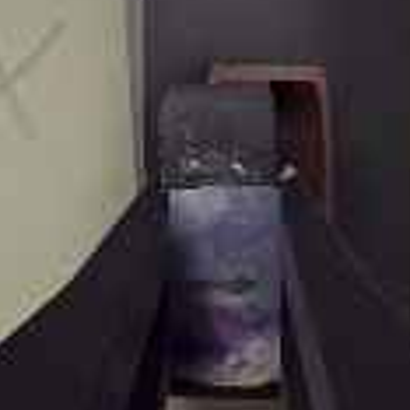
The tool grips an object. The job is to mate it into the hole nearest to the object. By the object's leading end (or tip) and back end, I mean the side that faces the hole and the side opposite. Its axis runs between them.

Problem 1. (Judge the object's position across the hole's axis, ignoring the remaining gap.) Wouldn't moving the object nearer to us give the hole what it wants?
No
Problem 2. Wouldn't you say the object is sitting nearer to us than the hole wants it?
Yes
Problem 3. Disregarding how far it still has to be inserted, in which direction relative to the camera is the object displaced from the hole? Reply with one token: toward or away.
toward
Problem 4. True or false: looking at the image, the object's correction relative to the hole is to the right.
True
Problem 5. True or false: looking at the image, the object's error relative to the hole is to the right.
False
